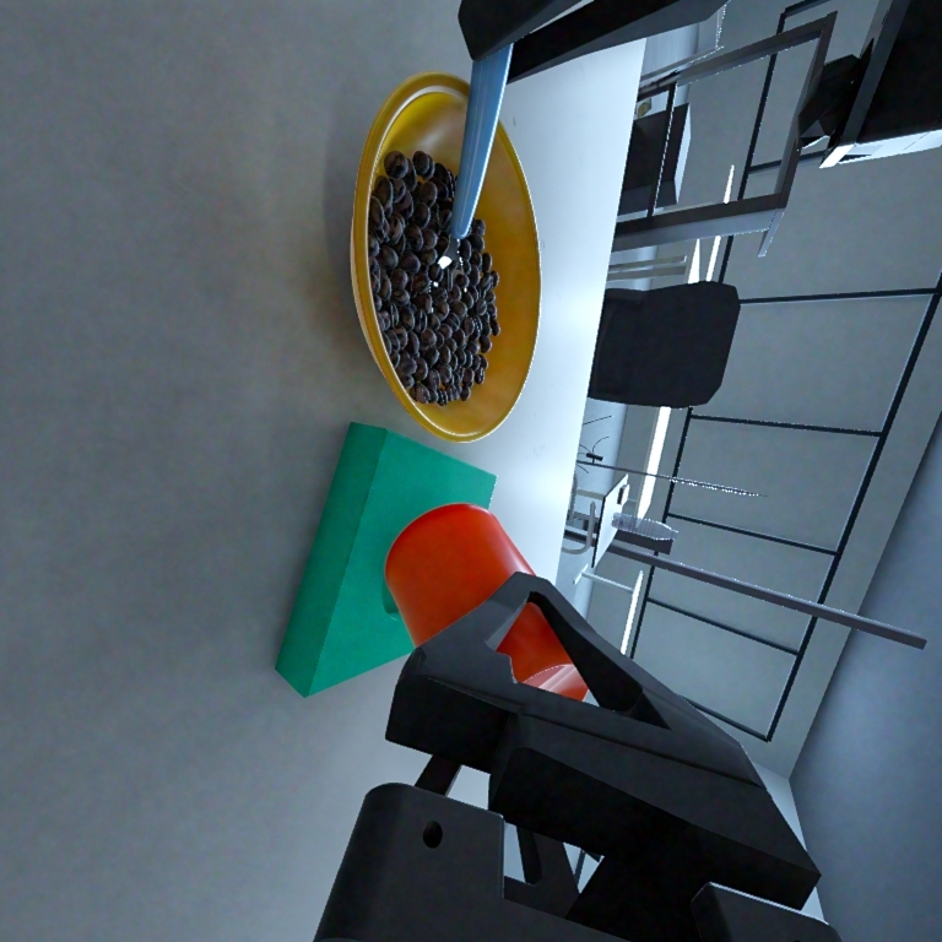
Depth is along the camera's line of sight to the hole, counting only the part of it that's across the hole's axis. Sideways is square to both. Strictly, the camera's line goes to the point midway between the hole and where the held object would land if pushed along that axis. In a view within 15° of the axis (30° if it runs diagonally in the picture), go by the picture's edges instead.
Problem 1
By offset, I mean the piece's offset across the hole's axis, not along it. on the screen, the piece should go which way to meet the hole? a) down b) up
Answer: a
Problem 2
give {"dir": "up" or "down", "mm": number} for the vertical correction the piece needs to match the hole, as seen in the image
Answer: {"dir": "down", "mm": 9.8}
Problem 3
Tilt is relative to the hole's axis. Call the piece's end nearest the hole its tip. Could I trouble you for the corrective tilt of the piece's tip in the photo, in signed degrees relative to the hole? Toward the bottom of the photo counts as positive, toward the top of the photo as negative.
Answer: +25°
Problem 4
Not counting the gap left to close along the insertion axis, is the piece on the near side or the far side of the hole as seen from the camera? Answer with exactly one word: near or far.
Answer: near
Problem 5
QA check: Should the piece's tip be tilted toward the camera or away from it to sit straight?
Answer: The tip should be tilted 21° toward the camera.
